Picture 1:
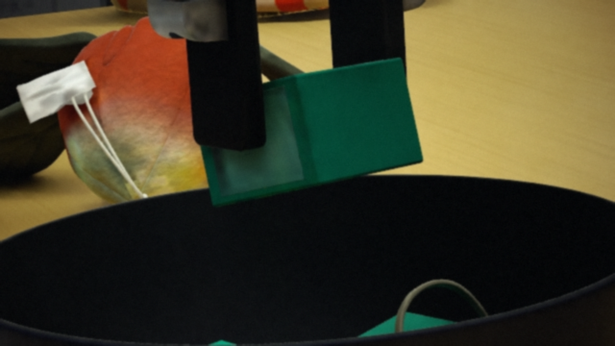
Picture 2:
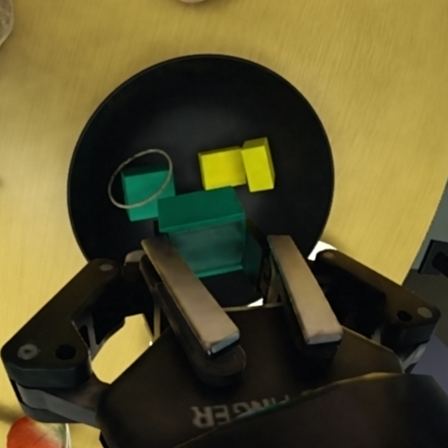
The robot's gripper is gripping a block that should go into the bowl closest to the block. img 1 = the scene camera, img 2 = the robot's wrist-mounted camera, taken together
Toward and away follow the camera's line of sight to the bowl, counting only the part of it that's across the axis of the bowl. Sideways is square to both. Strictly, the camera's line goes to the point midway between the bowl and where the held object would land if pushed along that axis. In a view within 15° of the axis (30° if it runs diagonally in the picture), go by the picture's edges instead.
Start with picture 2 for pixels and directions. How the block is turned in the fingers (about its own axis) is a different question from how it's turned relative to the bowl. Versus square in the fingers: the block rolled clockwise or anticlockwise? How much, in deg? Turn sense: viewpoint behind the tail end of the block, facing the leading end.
anticlockwise, 11°
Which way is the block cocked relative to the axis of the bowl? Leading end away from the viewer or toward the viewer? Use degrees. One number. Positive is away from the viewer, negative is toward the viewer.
-12
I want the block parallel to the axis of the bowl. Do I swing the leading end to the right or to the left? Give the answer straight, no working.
left
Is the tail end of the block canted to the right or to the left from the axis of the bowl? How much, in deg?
left, 8°
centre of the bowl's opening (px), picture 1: (303, 248)
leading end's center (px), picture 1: (319, 184)
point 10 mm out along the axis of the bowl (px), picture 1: (300, 208)
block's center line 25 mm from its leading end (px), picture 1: (297, 86)
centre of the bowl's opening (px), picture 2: (211, 201)
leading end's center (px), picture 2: (198, 219)
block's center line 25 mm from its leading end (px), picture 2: (206, 248)
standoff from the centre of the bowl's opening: 13 mm
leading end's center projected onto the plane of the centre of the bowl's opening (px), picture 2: (194, 210)
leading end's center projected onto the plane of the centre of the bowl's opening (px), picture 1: (322, 237)
